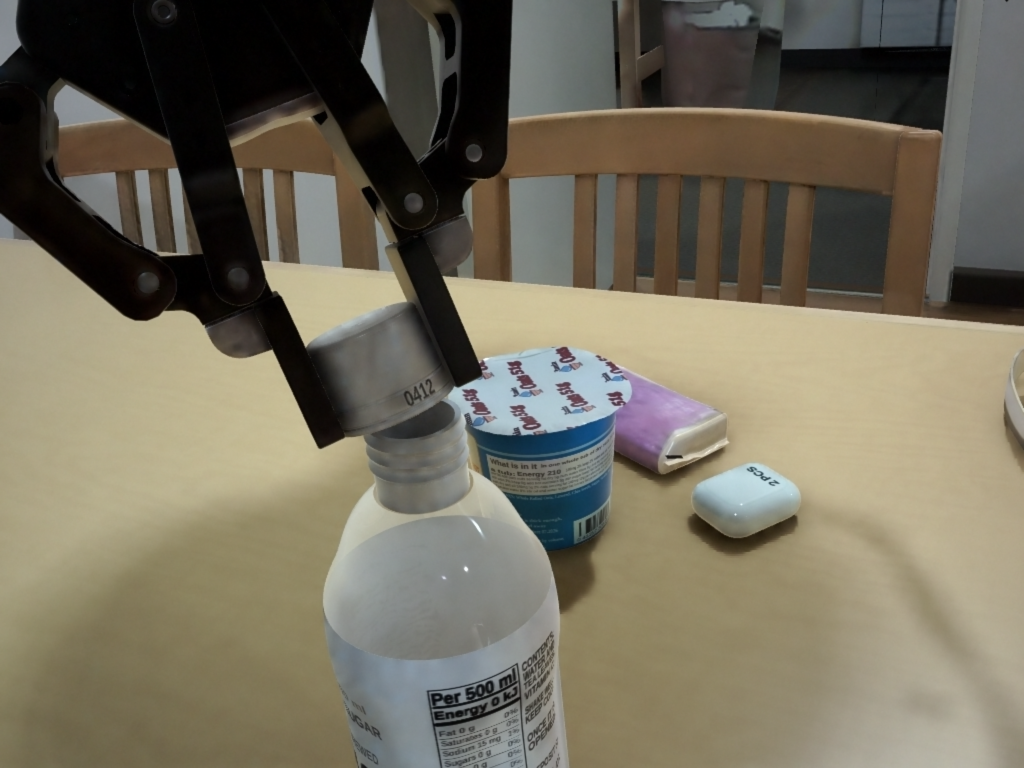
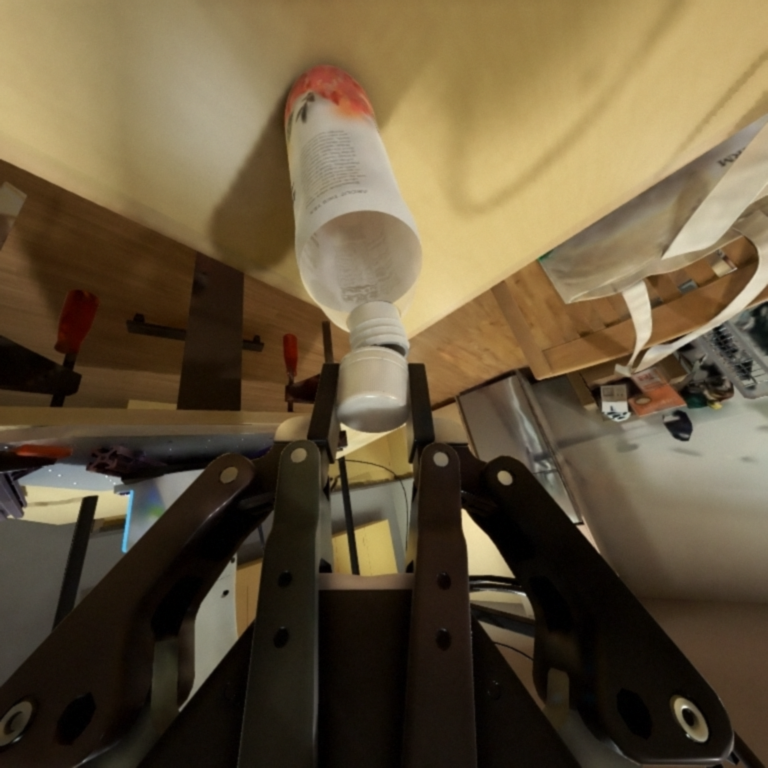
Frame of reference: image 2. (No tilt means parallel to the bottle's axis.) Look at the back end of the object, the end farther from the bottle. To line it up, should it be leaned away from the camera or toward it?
Away
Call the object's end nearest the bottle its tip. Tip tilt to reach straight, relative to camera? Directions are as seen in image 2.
17° toward the camera.
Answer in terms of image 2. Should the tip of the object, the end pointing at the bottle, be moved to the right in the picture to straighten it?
No
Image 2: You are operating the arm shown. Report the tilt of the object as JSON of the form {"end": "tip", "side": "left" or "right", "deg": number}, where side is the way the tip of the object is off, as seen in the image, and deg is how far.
{"end": "tip", "side": "right", "deg": 10}
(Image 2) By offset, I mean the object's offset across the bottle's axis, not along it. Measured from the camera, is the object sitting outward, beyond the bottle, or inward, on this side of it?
Outward
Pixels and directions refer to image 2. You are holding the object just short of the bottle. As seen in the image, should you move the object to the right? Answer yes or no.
Yes
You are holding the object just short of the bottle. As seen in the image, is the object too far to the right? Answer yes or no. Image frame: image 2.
No
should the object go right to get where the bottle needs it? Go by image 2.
yes
